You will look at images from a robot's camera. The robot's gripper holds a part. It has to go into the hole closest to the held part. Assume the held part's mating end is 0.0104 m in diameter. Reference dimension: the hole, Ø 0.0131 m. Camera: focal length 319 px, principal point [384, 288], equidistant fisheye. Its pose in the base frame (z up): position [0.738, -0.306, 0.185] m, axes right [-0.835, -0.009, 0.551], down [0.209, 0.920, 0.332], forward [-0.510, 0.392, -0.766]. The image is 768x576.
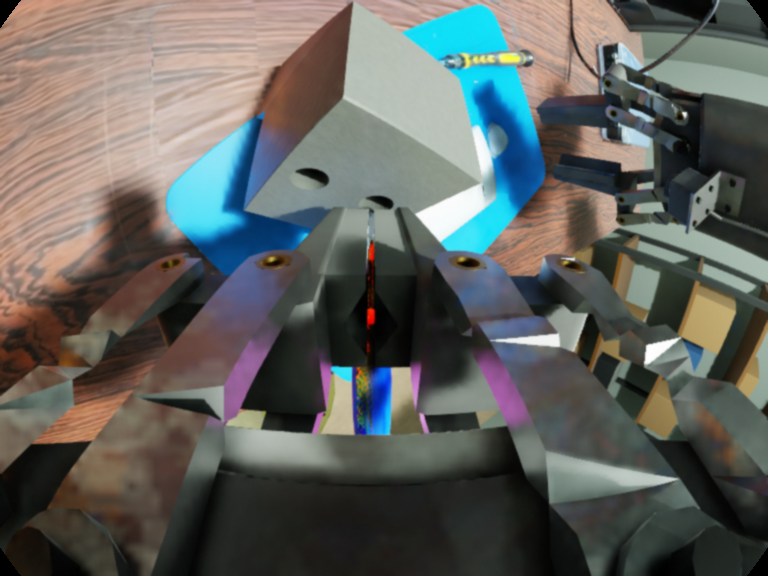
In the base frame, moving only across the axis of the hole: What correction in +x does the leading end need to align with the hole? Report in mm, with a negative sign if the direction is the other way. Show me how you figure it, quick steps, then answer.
Move right ≈ 1.8 mm, along [-0.85, -0.01, 0.52]
Move away from the camera ≈ -0.6 mm, along [-0.42, 0.61, -0.67]
x: 1.8 × -0.85 + -0.6 × -0.42 = -1.3 mm
=> -1.3
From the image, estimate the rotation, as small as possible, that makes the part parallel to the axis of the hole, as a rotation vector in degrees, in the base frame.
[-14, 0, 9]
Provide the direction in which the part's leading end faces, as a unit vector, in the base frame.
[-0.43, -0.58, -0.69]
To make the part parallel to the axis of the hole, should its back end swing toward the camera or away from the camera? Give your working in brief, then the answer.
If it were straight, the part would be seen about 67° from end-on
It's seen about 50° from end-on
Its back end leans 67 - 50 = 17° toward the camera, so its leading end points away from the camera
=> away
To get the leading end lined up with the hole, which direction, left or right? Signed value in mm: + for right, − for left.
1.8
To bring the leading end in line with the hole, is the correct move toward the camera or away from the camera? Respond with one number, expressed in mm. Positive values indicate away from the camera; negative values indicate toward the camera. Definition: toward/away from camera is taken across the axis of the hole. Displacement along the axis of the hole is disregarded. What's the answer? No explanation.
-0.6
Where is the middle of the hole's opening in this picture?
[376, 204]
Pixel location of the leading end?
[371, 240]
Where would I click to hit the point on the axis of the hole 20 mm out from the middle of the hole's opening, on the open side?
[376, 254]
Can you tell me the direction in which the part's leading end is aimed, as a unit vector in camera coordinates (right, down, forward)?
[-0.02, -0.85, 0.53]
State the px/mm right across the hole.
2.7
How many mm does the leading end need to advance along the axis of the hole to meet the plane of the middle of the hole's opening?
14.6 mm
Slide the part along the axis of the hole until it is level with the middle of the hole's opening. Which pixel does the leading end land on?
[371, 205]
